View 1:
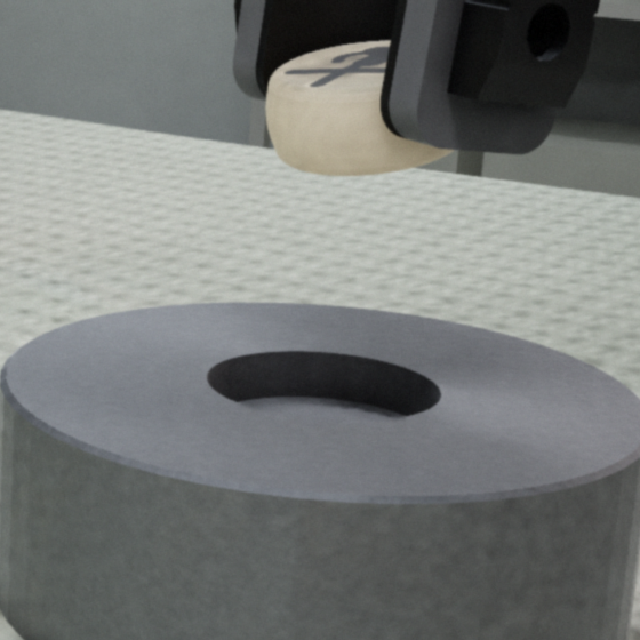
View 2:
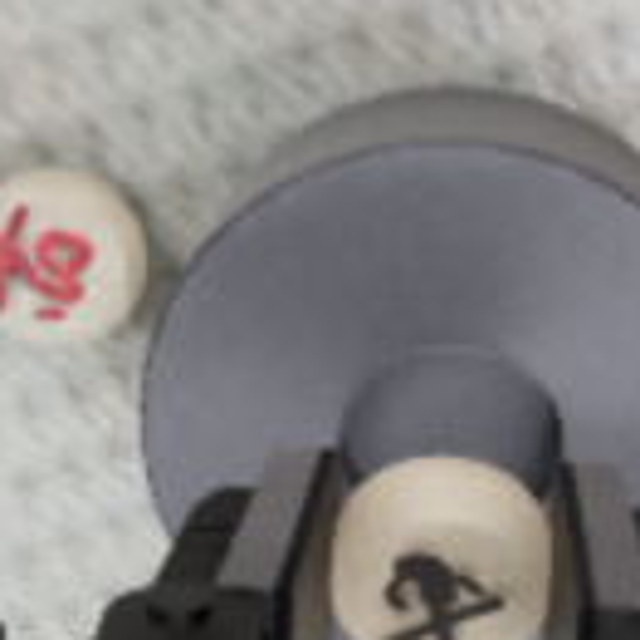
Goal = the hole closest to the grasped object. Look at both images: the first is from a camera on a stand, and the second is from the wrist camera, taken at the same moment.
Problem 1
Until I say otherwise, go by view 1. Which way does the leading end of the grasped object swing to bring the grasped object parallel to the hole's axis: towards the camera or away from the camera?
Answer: towards
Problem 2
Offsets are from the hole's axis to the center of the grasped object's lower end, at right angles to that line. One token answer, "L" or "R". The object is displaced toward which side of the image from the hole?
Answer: R
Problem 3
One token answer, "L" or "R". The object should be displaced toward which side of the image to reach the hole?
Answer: L
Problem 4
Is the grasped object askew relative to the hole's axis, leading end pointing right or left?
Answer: right
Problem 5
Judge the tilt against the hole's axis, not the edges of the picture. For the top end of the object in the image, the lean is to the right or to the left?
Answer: left
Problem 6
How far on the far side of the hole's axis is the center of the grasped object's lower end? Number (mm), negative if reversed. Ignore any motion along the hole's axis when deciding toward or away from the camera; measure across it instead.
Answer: 2.9
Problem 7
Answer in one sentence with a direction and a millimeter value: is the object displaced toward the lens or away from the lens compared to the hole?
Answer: It is displaced 2.9 mm away from the lens.
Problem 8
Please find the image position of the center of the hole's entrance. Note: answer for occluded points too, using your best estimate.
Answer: (323, 384)
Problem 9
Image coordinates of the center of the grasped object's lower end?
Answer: (371, 148)
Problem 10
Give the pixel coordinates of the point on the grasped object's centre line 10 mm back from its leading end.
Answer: (364, 70)
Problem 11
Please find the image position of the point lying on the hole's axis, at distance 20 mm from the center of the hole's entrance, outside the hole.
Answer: (335, 231)
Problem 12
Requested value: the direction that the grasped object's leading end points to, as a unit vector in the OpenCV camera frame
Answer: [0.14, 0.91, 0.39]
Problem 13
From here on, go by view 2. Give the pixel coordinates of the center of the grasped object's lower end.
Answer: (444, 532)
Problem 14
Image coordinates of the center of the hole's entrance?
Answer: (451, 446)
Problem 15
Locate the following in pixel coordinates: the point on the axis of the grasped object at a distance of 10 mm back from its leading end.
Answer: (439, 597)
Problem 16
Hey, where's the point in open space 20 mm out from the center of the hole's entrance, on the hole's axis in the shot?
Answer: (445, 522)
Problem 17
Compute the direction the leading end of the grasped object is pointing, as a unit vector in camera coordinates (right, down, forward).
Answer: [0.01, -0.60, 0.80]
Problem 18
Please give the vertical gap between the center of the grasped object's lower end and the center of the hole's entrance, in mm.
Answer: 30.3 mm
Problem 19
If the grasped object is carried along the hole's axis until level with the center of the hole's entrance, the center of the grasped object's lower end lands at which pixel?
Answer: (452, 415)
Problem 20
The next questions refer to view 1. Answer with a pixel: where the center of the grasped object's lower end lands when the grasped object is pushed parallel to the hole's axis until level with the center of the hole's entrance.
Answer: (351, 379)
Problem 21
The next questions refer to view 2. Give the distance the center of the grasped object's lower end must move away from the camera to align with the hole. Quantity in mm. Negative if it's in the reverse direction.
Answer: 4.6
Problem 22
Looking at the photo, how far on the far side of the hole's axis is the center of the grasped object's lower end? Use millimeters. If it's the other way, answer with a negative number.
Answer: -4.6
